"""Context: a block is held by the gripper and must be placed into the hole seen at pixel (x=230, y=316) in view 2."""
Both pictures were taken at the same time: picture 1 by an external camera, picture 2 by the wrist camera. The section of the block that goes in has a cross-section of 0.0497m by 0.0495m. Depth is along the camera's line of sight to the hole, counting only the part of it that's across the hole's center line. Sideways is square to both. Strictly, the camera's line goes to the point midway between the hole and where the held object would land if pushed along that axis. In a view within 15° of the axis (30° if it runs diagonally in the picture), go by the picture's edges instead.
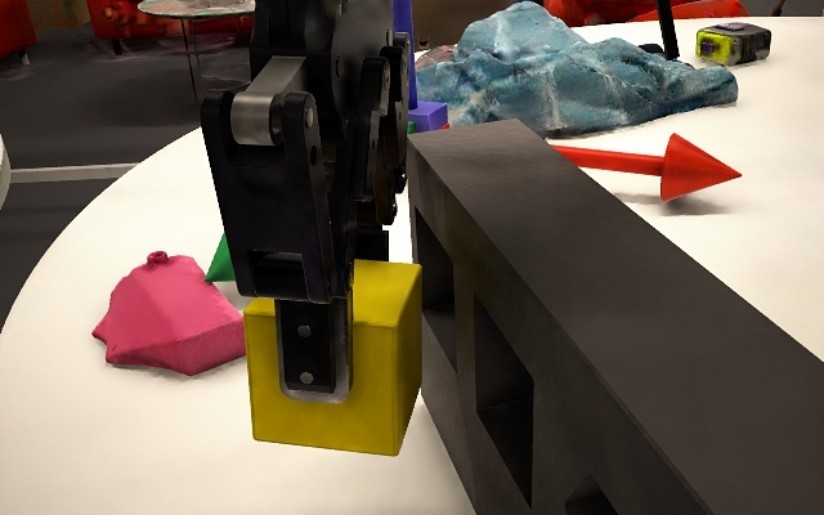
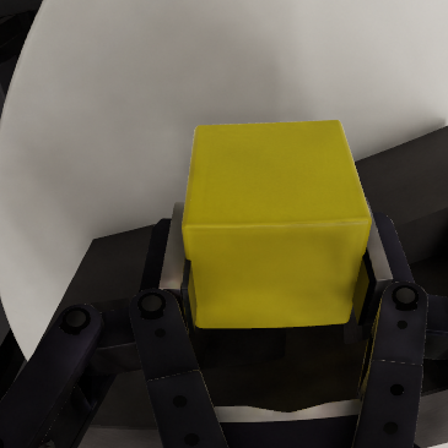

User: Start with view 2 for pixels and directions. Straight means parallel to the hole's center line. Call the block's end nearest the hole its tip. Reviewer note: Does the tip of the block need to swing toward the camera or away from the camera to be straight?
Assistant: The tip needs to swing 17° toward the camera.
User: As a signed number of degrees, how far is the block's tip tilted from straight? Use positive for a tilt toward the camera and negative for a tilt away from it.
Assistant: -17°
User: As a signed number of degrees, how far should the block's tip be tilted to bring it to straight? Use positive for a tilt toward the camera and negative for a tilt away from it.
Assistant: +17°
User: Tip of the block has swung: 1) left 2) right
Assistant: 1
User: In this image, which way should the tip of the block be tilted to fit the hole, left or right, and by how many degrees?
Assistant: Right, 20 degrees
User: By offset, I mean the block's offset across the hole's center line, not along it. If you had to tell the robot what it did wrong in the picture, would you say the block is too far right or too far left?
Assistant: I'd say it's too far right.
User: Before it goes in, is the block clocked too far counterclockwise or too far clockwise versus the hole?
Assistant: counterclockwise
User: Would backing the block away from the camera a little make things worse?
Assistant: No
